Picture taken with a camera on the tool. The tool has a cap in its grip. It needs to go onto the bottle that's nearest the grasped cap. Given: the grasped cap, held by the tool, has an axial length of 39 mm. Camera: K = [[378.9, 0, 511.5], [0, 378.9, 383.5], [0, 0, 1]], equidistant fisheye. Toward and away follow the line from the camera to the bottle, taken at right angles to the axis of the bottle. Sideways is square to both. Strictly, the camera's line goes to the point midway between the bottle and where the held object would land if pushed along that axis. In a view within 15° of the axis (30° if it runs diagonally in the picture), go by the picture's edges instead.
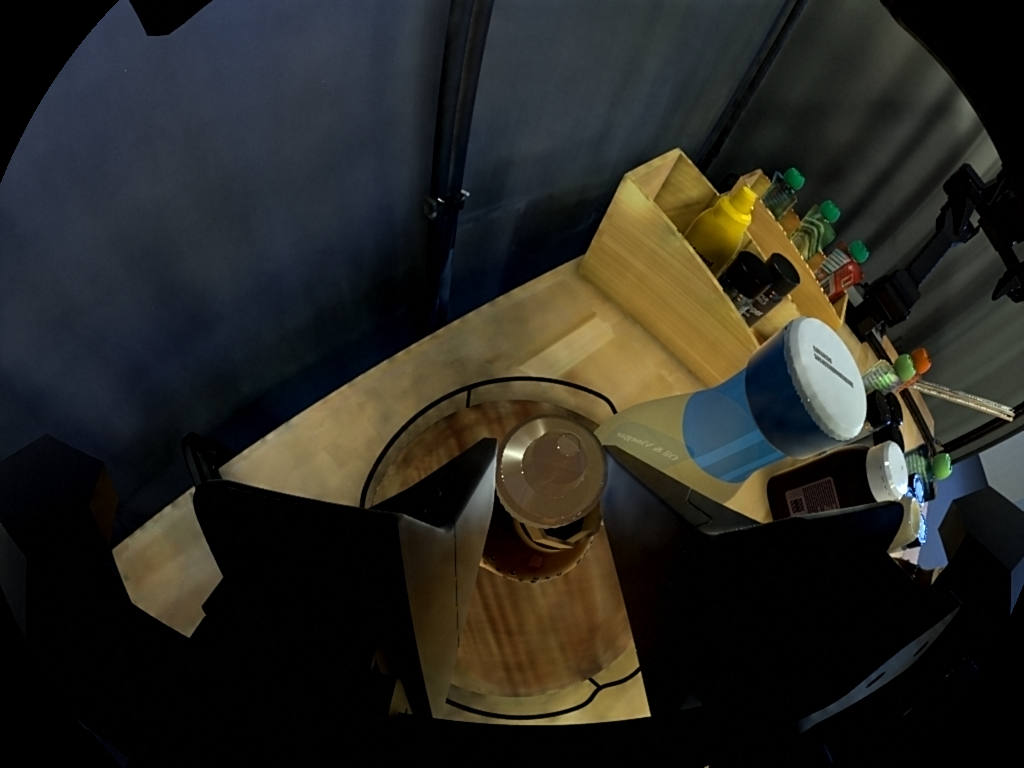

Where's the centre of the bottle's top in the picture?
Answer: (568, 507)
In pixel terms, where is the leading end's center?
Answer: (545, 478)
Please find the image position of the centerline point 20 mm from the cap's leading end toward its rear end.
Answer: (555, 464)
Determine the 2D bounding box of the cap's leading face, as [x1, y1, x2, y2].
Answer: [494, 429, 595, 528]
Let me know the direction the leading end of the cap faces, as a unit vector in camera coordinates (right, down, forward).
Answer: [-0.03, 0.41, 0.91]
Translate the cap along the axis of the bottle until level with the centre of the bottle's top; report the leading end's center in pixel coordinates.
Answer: (543, 479)
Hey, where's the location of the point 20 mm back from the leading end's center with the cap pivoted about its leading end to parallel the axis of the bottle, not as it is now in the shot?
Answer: (567, 462)
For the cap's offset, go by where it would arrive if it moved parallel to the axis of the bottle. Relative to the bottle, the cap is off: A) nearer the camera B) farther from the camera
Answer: A
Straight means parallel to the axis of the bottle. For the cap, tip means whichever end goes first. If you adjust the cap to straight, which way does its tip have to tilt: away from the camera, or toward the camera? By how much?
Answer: Toward the camera, 9 degrees
